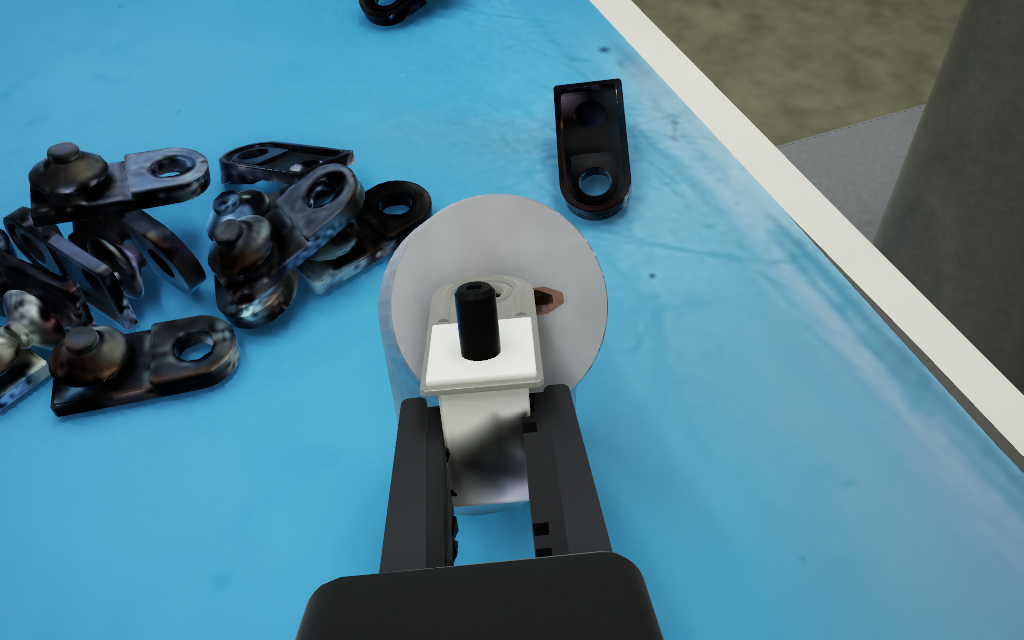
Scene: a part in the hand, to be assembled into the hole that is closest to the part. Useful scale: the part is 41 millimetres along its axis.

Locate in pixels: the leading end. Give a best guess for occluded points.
(483, 277)
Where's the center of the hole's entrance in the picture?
(502, 306)
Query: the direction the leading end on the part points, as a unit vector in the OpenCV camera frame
[-0.02, -0.41, 0.91]
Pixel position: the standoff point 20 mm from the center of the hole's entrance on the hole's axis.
(532, 302)
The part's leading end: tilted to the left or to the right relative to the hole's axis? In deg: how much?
11° right
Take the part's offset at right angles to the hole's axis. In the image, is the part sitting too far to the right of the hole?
No
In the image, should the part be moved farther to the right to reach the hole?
Yes
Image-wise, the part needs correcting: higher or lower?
Lower
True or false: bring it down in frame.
True
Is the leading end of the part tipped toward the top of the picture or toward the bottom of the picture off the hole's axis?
up
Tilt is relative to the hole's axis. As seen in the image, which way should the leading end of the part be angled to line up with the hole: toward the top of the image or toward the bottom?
bottom
